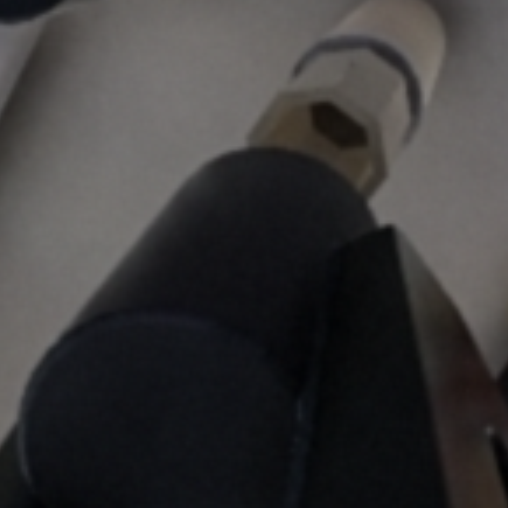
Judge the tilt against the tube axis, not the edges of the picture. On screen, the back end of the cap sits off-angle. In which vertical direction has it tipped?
Down
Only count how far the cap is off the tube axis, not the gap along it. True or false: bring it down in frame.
False
